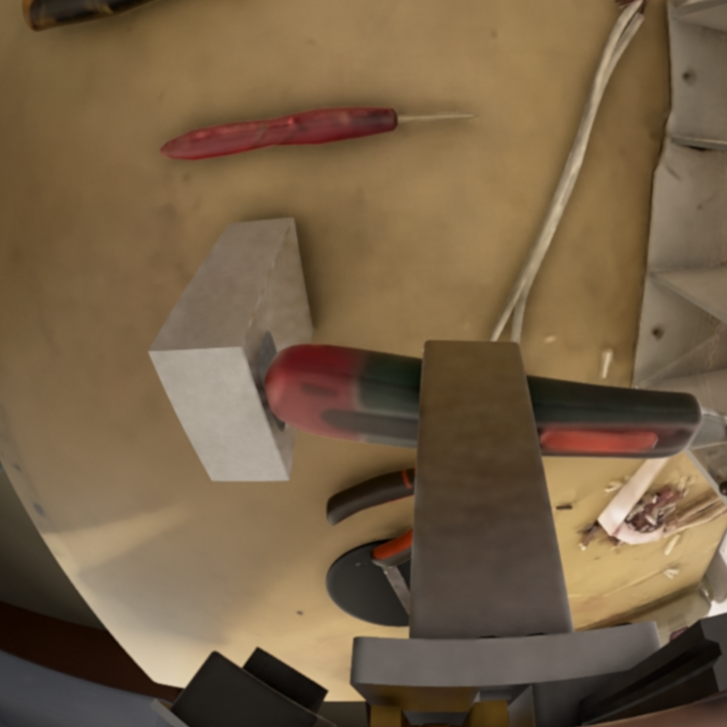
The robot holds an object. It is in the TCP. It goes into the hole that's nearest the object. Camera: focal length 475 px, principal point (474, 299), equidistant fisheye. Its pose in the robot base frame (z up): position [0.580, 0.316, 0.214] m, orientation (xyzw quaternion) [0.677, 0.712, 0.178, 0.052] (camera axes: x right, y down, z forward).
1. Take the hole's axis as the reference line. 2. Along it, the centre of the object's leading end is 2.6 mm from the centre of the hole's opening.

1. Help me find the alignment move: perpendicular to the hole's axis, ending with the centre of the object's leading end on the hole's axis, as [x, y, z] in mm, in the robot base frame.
[3.4, 0.3, -7.1]
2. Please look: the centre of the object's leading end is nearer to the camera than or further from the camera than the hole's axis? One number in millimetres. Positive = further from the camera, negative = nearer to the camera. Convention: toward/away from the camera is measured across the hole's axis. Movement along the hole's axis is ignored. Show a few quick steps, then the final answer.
Leading end at (275, 383), hole at (274, 382)
Gap along the axis ≈ 2.6 mm
Pushed straight in, it lands at (268, 384)
Its miss has a component of 6.7 px nearer to the camera
Scale that way ≈ 0.85 px/mm
Offset = 6.7 / 0.85 = 7.9 mm
Answer: -7.9
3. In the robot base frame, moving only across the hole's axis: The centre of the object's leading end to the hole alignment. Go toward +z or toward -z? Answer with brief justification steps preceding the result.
Move toward the bottom of the picture ≈ -0.3 mm, along [0.88, 0.08, 0.47]
Move further from the camera ≈ 7.9 mm, along [0.47, 0.04, -0.88]
z: -0.3 × 0.47 + 7.9 × -0.88 = -7.1 mm
Answer: -z
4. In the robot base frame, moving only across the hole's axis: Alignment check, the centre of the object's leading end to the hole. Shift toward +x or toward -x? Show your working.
Move toward the bottom of the picture ≈ -0.3 mm, along [0.88, 0.08, 0.47]
Move further from the camera ≈ 7.9 mm, along [0.47, 0.04, -0.88]
x: -0.3 × 0.88 + 7.9 × 0.47 = 3.4 mm
Answer: +x
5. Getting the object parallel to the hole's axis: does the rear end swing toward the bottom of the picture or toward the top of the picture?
Up
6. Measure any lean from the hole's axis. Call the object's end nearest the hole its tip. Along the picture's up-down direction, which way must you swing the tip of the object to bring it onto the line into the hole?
Downward
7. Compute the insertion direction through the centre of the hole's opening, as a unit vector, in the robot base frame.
[0.09, -1.00, 0.00]
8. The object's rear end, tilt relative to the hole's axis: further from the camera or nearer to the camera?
Nearer
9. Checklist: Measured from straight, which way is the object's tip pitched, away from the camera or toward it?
The tip is pitched 9° away from the camera.
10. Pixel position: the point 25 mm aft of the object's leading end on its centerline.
(351, 395)
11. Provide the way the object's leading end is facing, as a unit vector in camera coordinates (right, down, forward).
[-0.99, -0.10, 0.02]
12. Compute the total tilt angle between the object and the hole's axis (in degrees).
14
